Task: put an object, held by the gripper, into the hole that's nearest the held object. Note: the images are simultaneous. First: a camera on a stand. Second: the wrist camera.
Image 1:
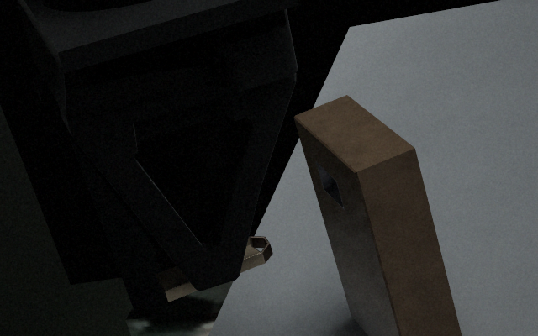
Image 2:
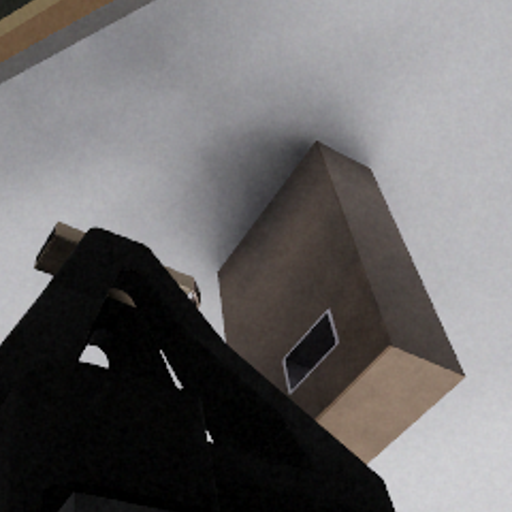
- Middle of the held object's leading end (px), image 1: (269, 245)
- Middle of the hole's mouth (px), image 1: (330, 185)
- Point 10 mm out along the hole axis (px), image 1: (302, 196)
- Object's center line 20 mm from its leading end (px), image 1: (212, 268)
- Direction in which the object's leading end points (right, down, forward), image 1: [0.92, -0.36, 0.18]
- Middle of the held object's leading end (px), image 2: (195, 305)
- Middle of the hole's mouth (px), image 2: (309, 351)
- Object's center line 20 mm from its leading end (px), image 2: (118, 274)
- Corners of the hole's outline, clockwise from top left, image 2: (327, 311), (336, 343), (291, 391), (284, 359)
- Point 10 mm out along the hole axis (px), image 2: (273, 337)
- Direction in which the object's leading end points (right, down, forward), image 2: [0.85, 0.37, 0.37]
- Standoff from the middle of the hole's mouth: 27 mm
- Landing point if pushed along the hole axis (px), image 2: (289, 342)
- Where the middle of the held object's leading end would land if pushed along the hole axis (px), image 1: (342, 214)

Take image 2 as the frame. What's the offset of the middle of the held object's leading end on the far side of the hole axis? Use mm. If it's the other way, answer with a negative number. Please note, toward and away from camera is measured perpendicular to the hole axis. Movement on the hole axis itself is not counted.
10

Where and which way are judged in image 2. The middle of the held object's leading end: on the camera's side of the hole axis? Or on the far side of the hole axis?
Far side

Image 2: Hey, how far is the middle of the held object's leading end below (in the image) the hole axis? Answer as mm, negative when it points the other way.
0

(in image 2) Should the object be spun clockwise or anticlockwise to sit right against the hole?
anticlockwise

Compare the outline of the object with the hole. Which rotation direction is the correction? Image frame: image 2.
Counterclockwise

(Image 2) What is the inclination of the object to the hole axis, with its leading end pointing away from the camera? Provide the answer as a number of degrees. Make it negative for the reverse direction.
1

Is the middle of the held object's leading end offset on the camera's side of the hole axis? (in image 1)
Yes

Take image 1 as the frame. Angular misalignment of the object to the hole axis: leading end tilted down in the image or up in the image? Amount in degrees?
1° down
